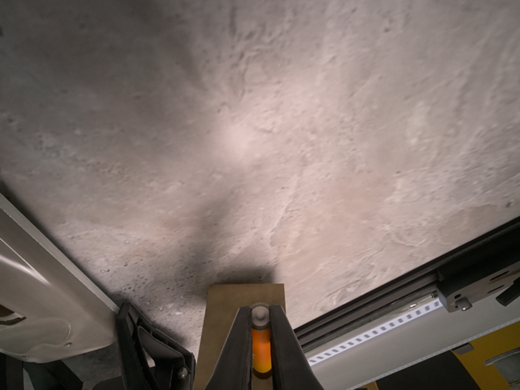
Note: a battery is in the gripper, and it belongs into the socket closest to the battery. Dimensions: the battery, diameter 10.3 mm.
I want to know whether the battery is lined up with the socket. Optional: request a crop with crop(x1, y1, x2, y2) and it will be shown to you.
crop(200, 290, 300, 390)
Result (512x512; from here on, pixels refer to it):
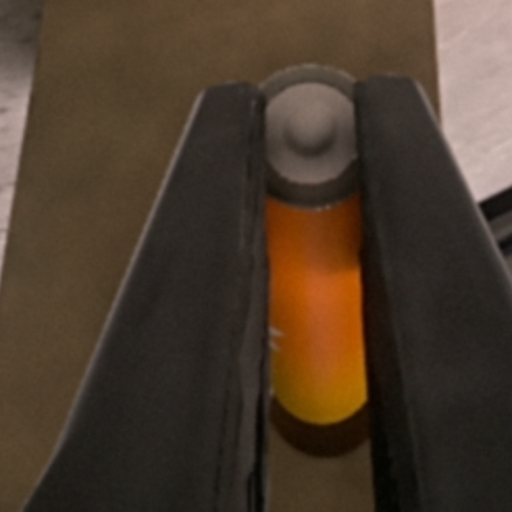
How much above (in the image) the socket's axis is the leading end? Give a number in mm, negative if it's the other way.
+0.5
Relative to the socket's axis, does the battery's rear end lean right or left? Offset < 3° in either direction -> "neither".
neither
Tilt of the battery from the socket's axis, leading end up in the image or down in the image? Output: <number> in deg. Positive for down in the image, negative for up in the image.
+4.3
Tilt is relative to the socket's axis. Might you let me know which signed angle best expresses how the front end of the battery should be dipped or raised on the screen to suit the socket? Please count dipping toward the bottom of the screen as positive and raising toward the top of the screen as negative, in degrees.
-4.3°
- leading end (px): [322, 361]
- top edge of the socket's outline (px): [324, 308]
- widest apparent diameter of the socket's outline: 150 px
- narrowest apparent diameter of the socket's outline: 127 px
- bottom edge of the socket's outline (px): [325, 458]
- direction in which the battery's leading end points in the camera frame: [0.03, 0.78, 0.62]
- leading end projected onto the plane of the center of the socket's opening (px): [323, 374]
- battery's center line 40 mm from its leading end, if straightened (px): [305, 196]
